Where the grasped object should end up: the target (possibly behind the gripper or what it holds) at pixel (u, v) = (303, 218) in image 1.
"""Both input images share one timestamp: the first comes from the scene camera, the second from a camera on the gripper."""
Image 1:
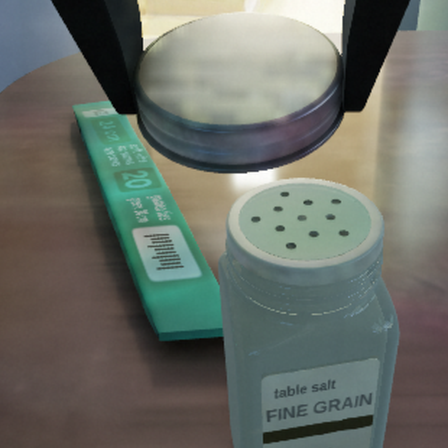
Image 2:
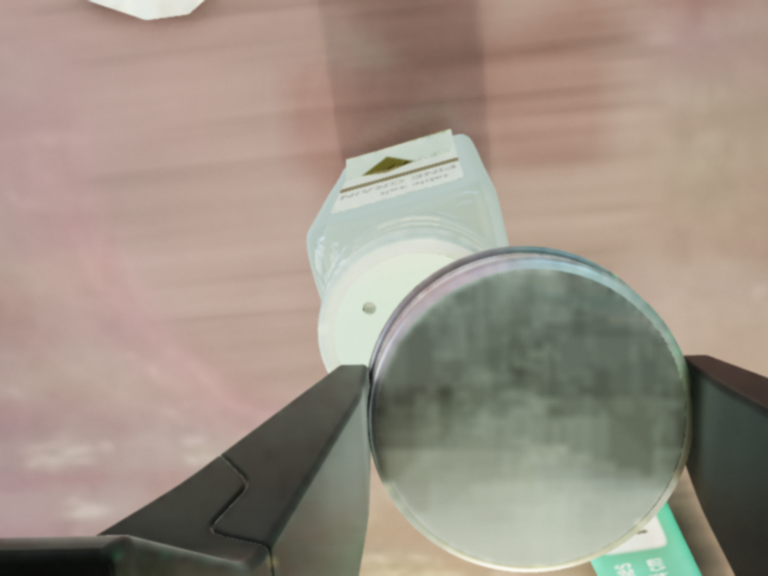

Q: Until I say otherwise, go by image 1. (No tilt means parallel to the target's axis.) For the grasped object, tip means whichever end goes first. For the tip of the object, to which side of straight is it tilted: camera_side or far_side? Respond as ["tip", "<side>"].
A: ["tip", "far_side"]

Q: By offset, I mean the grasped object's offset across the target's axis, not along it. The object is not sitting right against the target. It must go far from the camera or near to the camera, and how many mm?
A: Far from the camera, by 3 mm.

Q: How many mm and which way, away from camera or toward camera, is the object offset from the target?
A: 3 mm toward the camera.

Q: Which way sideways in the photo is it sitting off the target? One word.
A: left

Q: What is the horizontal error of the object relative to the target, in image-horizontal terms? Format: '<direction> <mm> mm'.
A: left 14 mm
